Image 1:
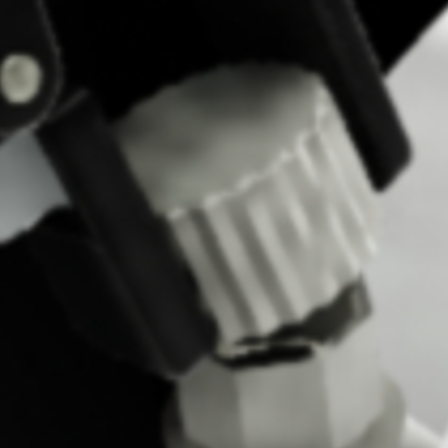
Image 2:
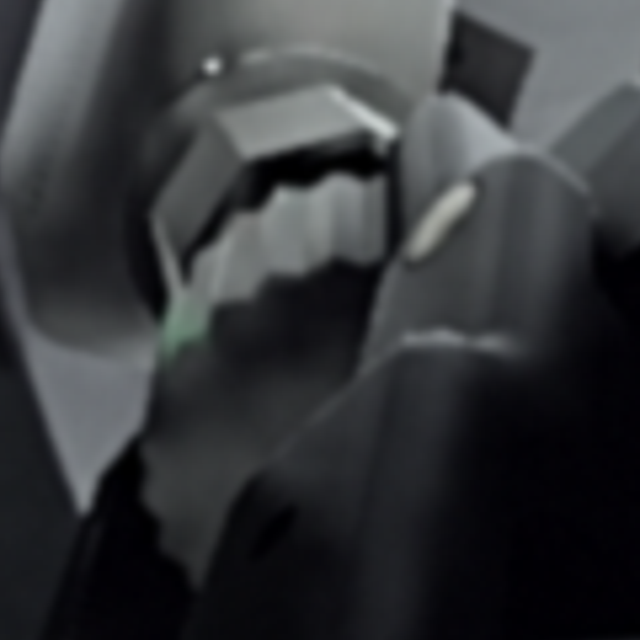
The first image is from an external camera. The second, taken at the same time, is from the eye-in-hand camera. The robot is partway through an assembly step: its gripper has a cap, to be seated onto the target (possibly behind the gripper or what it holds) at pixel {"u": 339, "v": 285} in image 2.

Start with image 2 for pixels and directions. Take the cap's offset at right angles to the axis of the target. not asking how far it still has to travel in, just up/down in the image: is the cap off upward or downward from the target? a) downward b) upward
a

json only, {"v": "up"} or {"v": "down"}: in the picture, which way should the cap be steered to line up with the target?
{"v": "up"}

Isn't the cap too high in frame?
No

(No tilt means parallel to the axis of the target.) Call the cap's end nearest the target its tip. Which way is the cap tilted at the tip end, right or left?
Right

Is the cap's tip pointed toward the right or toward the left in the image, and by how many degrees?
Toward the right, 15°

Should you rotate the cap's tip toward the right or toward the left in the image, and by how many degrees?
Toward the left, 15°
